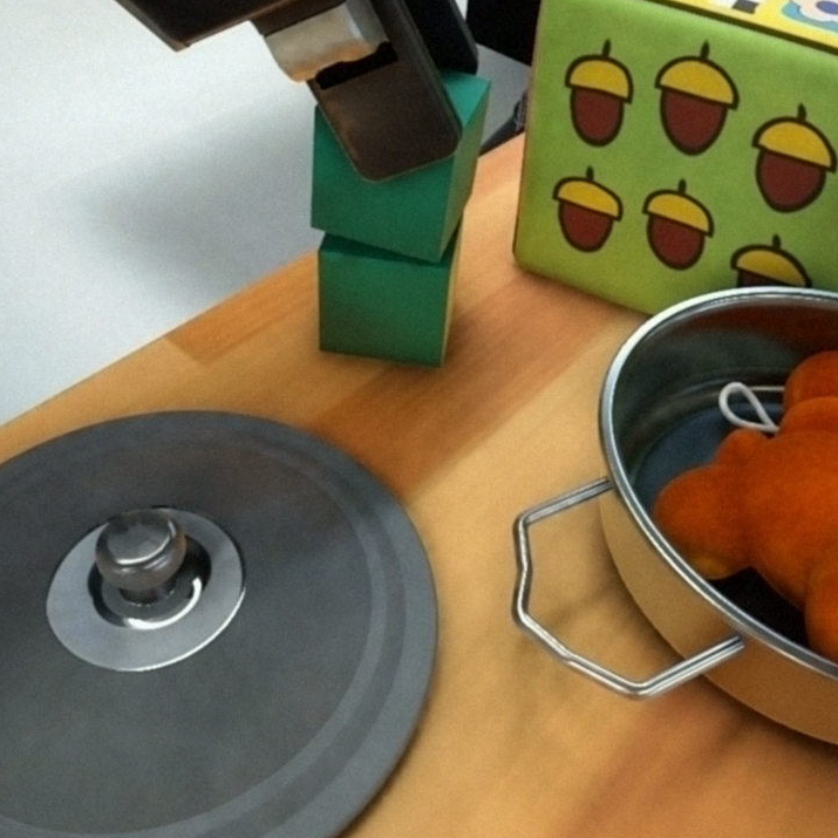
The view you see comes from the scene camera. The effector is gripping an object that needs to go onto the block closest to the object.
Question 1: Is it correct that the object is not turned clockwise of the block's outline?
No

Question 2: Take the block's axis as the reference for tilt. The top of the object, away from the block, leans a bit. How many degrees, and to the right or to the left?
3° to the right

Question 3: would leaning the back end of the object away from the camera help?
yes
